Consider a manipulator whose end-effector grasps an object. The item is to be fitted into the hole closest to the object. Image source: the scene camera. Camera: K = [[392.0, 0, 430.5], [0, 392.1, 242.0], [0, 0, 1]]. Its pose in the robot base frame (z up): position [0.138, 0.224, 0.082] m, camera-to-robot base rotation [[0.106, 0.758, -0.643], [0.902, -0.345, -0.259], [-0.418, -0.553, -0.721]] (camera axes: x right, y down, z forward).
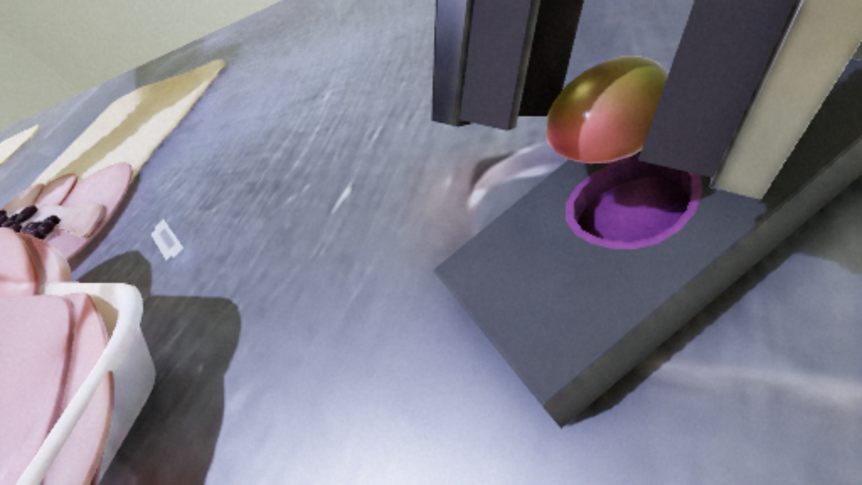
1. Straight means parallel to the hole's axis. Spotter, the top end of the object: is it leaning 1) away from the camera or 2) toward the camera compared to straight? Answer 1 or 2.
1
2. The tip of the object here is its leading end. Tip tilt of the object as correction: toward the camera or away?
As correction, the tip should be tilted 3° away from the camera.
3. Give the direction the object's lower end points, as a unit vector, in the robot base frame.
[0.04, -0.04, -1.00]
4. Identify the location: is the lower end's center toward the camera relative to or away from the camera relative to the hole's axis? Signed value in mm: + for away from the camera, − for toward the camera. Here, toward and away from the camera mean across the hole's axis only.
0.6
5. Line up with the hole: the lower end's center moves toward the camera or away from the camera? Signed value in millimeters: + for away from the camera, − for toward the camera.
-0.6
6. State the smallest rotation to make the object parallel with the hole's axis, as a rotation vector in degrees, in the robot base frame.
[2, 2, 0]
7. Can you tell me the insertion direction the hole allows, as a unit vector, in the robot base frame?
[0.00, 0.00, -1.00]
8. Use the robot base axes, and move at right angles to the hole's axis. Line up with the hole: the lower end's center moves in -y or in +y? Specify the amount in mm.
+y, 1.9 mm
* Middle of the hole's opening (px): [630, 196]
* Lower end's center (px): [609, 125]
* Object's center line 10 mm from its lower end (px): [605, 69]
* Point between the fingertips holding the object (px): [592, 120]
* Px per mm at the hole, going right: 5.8
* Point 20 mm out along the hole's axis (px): [624, 114]
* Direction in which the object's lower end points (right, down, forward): [0.38, 0.59, 0.71]
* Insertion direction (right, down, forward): [0.42, 0.55, 0.72]
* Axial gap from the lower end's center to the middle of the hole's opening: 18.0 mm
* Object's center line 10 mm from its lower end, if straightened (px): [603, 72]
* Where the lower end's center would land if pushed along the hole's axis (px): [618, 195]
